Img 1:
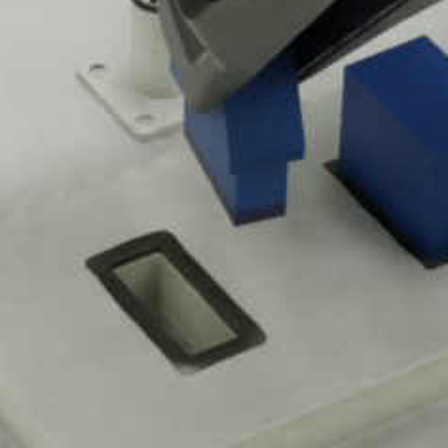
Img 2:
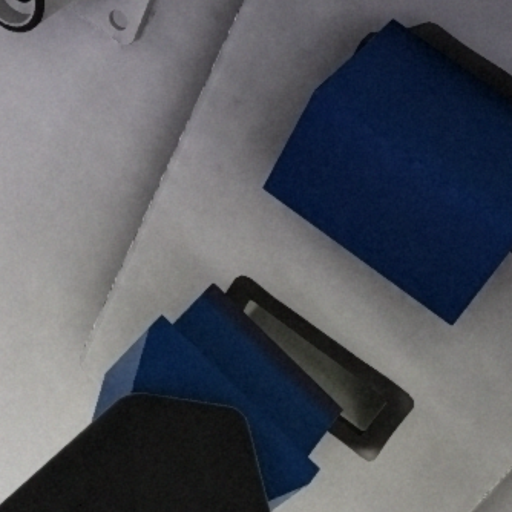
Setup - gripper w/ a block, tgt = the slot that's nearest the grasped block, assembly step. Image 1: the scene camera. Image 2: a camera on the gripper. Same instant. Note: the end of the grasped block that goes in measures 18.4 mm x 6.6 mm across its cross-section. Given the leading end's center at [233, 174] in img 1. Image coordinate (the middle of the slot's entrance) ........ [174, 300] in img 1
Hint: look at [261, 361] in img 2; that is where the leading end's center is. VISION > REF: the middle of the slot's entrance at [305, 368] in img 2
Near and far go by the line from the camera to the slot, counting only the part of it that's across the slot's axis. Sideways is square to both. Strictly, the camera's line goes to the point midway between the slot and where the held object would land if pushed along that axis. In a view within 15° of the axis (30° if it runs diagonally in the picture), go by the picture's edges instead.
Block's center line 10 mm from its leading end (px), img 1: [236, 110]
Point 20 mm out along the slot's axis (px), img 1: [174, 174]
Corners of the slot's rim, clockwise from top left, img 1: [107, 265], [159, 244], [242, 335], [189, 357]
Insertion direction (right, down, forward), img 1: [0.02, 0.78, 0.62]
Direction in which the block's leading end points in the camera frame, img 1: [0.00, 0.78, 0.62]
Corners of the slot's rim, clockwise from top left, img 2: [249, 297], [389, 400], [360, 437], [225, 337]
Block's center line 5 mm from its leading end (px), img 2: [238, 388]
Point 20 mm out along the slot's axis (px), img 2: [218, 472]
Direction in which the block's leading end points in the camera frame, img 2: [0.51, -0.55, 0.67]
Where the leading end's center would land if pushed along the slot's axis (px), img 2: [319, 294]
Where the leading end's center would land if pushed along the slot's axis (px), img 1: [232, 256]
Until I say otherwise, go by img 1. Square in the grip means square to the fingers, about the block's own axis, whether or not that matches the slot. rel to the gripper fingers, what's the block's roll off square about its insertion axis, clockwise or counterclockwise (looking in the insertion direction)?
clockwise
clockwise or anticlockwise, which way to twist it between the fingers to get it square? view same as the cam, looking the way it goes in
anticlockwise
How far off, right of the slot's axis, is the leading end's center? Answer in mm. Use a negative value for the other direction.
+7.2
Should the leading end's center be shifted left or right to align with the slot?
Left
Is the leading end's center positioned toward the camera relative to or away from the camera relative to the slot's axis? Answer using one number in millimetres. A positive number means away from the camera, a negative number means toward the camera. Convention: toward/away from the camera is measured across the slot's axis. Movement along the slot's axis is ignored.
+8.1
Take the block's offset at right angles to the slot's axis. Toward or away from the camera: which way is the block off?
Away from the camera
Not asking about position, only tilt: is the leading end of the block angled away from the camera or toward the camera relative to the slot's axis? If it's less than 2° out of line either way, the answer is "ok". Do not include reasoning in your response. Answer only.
ok
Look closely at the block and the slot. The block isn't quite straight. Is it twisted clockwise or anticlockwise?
clockwise
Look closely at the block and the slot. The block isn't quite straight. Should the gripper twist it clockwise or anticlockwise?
anticlockwise
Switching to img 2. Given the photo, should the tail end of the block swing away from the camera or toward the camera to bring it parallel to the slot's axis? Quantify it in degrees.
Away, 1°
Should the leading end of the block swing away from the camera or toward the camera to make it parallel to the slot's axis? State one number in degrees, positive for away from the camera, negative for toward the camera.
-1
